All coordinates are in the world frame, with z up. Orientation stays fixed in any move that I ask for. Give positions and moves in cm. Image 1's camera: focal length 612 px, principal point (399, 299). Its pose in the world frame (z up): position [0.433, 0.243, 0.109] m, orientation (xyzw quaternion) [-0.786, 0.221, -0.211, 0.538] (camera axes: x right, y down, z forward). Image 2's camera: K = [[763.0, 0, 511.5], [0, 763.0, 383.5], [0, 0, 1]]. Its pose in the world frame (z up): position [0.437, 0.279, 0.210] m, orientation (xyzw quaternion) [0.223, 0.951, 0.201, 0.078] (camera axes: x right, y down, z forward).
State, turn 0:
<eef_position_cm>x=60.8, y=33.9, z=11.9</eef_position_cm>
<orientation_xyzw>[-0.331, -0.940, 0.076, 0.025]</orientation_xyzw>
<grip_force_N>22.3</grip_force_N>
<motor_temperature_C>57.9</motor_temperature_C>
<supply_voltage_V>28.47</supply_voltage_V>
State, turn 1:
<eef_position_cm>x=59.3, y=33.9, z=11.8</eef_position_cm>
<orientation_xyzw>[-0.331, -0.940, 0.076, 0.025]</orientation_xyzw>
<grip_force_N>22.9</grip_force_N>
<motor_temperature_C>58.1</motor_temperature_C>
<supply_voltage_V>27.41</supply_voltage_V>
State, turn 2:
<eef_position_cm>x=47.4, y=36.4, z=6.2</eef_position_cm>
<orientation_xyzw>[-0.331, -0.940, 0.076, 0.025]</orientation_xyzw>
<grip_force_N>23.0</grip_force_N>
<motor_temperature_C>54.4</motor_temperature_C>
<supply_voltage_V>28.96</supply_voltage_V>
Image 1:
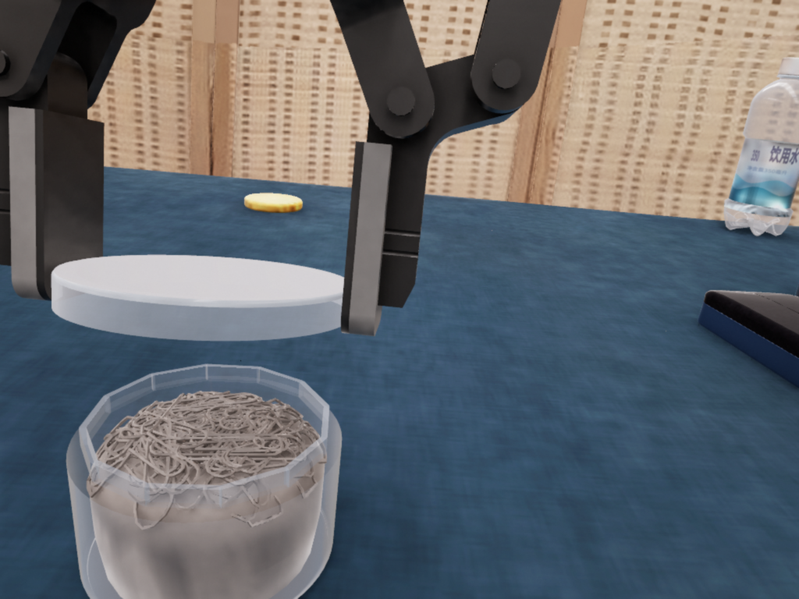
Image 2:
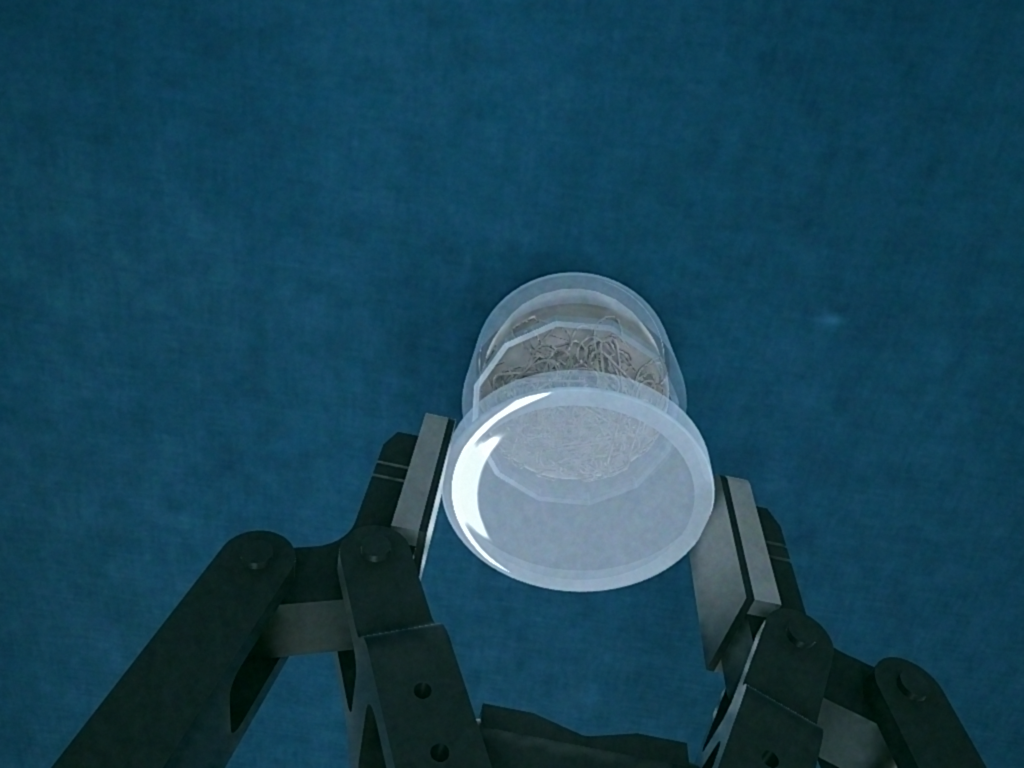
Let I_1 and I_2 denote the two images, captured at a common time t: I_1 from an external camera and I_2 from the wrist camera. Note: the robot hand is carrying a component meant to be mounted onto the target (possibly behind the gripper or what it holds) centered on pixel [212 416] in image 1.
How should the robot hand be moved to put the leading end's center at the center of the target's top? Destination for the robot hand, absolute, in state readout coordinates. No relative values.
x=47.3, y=36.2, z=3.6
